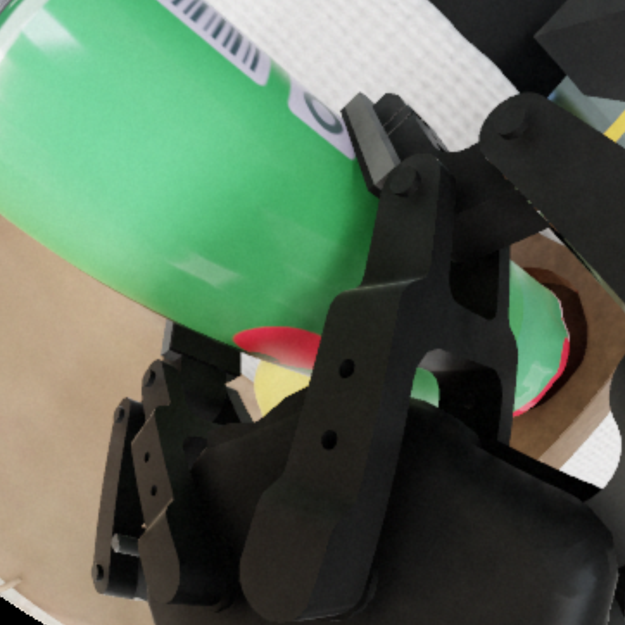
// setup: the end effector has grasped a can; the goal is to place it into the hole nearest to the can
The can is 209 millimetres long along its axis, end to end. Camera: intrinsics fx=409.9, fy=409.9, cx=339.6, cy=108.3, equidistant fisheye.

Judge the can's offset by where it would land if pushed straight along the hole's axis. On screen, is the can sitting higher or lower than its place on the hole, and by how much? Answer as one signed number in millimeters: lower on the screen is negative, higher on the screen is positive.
-2.7 mm
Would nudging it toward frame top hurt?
No
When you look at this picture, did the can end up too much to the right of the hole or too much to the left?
left
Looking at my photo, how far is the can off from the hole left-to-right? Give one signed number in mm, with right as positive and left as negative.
-7.2 mm
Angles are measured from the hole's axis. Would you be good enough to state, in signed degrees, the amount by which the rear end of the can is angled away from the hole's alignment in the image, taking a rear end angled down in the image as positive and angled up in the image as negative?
+2°
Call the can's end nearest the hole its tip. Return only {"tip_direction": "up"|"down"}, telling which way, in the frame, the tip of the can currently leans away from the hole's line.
{"tip_direction": "up"}
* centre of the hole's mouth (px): (513, 338)
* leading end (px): (496, 347)
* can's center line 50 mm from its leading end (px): (440, 320)
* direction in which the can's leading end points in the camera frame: [0.69, 0.60, 0.41]
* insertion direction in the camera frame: [0.69, 0.61, 0.38]
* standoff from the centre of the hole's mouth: 4.9 mm
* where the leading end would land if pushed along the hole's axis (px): (501, 349)
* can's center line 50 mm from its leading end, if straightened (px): (439, 317)
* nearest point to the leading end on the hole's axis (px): (509, 336)
